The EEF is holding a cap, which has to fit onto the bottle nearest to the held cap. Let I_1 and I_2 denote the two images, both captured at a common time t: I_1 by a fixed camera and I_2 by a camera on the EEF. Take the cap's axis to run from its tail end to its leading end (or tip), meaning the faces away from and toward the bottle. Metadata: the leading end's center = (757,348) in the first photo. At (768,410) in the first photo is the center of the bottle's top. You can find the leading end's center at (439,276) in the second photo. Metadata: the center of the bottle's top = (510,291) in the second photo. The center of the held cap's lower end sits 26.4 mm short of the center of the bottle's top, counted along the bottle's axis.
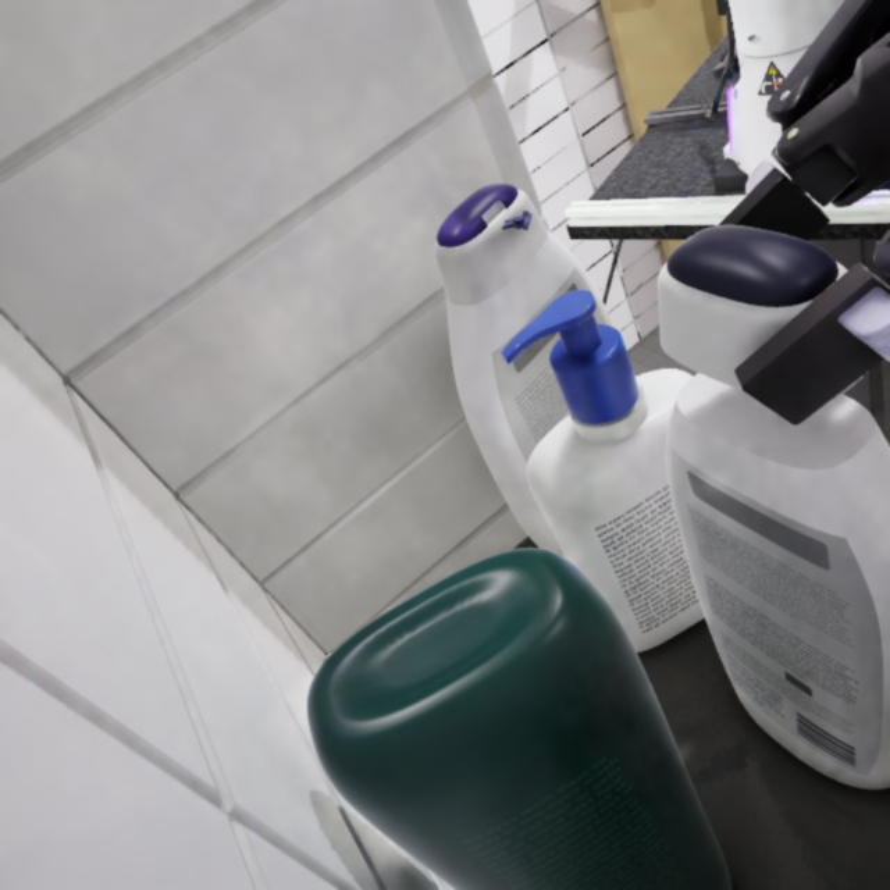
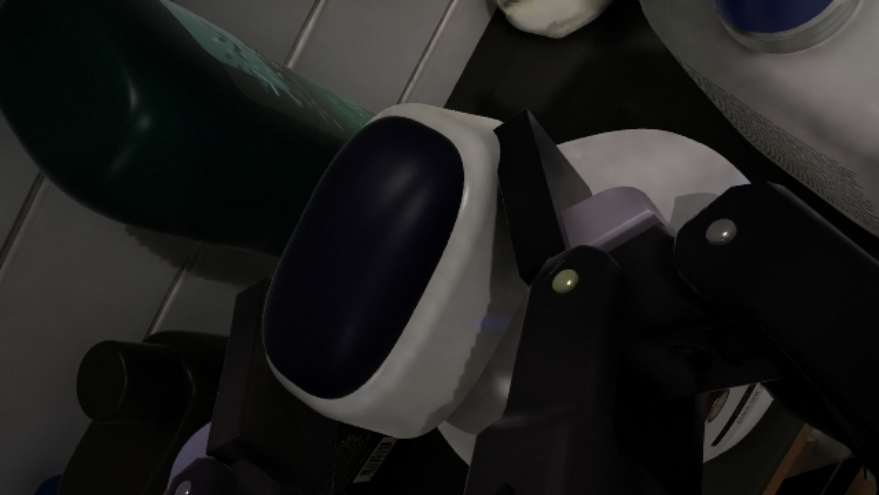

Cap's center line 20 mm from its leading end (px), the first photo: (749,288)
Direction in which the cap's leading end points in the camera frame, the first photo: [0.35, 0.71, 0.61]
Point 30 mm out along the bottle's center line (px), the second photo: (438,269)
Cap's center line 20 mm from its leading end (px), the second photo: (382,262)
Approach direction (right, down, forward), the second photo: [0.49, 0.17, 0.86]
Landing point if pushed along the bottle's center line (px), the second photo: (502,294)
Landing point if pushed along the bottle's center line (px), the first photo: (769,414)
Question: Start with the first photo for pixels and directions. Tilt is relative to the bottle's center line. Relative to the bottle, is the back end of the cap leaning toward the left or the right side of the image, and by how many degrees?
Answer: Toward the right side, 2 degrees
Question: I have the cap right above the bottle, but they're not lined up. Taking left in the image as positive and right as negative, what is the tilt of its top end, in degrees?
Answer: -2°
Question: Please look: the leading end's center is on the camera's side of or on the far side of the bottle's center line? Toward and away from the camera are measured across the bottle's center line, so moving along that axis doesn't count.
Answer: Camera's side
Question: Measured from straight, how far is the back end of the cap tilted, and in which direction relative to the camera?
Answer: 2°, away from the camera
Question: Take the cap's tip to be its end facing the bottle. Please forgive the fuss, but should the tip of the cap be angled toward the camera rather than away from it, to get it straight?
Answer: No
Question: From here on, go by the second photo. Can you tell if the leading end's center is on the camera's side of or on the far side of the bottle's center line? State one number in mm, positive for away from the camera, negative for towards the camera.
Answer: 1.7
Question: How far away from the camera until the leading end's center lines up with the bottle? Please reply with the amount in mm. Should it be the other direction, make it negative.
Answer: -1.7
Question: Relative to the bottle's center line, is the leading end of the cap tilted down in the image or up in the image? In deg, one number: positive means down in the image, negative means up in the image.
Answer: -1
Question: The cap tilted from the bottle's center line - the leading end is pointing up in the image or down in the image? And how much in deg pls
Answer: 1° up
